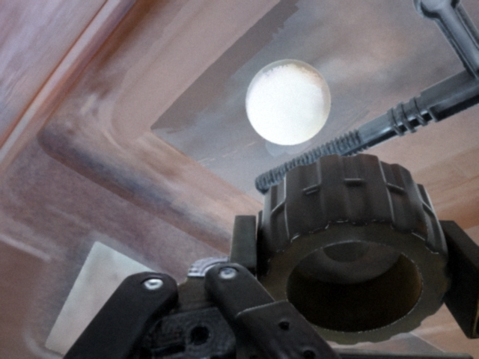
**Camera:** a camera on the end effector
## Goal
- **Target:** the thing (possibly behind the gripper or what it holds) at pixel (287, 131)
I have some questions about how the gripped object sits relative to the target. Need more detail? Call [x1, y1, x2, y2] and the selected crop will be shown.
[209, 89, 479, 359]
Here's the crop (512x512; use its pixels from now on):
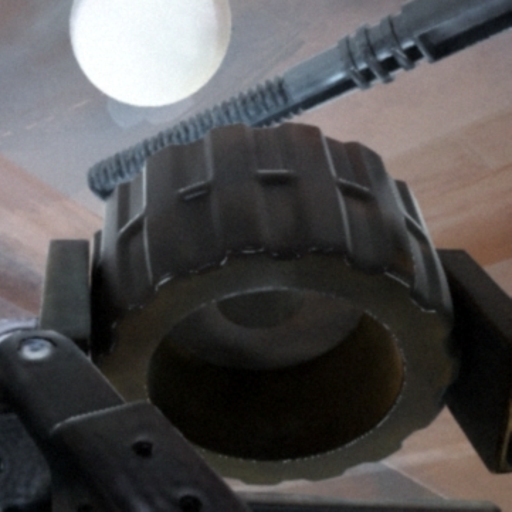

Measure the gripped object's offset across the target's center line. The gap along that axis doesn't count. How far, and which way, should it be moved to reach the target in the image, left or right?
19.7 mm left

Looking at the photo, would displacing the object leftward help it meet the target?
Yes

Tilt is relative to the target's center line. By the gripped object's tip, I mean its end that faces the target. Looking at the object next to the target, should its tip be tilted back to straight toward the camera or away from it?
Its tip should be tilted back toward the camera.

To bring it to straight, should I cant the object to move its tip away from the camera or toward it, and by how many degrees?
Tip toward the camera, 14°

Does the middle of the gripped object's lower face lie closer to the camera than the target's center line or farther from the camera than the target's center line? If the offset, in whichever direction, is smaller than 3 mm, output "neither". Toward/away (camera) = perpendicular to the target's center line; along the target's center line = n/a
Farther

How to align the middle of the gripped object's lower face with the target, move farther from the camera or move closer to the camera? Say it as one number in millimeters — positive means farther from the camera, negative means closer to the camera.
-8.6
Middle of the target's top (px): (148, 80)
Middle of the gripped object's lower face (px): (252, 253)
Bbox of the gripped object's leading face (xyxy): [92, 118, 422, 363]
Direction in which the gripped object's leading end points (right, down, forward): [0.08, -0.58, 0.81]
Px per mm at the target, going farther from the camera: 3.4
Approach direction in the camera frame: [0.08, -0.76, 0.64]
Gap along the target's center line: 39.8 mm
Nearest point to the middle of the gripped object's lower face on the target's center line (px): (146, 228)
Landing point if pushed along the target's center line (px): (241, 105)
